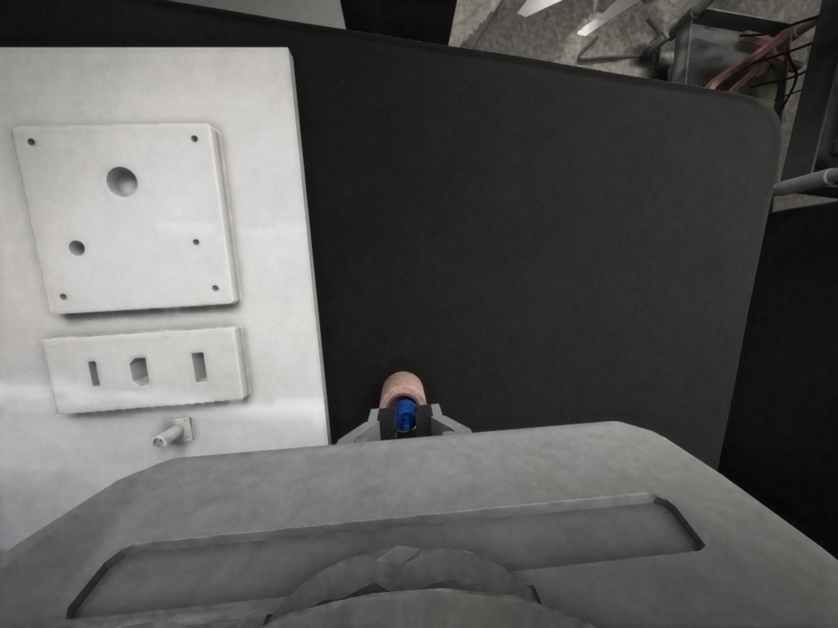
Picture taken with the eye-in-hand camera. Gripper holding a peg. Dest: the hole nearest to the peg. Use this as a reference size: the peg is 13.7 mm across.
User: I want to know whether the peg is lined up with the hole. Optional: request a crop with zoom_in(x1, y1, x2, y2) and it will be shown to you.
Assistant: zoom_in(350, 380, 450, 480)
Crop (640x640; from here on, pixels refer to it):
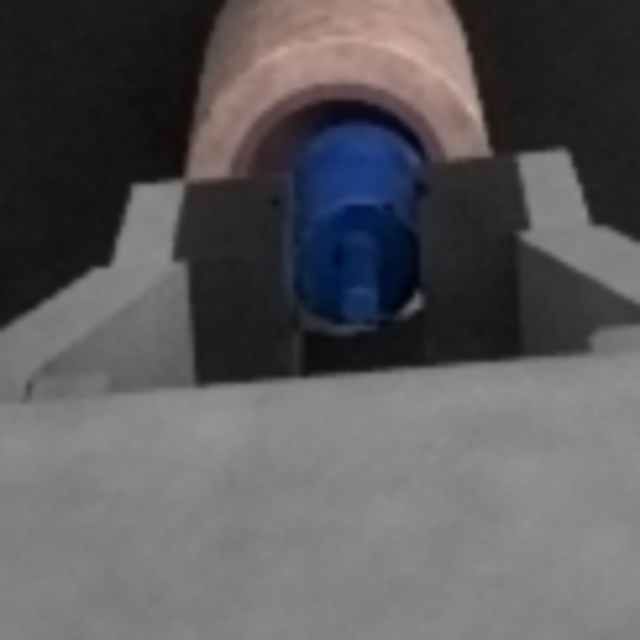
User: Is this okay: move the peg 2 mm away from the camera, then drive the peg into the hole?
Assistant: Yes. It's already straight, so go ahead.
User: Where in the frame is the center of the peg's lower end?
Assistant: (356, 186)
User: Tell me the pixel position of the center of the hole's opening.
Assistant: (339, 189)
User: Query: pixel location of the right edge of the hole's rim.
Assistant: (433, 183)
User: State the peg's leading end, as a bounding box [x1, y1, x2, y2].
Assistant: [287, 121, 424, 250]
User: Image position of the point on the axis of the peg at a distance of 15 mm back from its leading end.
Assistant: (357, 266)
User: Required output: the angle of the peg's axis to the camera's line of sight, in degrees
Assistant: 27
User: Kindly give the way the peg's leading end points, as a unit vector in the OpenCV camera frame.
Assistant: [-0.06, -0.13, 0.99]
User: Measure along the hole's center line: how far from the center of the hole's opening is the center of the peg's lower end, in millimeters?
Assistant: 4 mm
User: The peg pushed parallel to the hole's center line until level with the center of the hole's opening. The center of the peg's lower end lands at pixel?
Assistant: (355, 169)
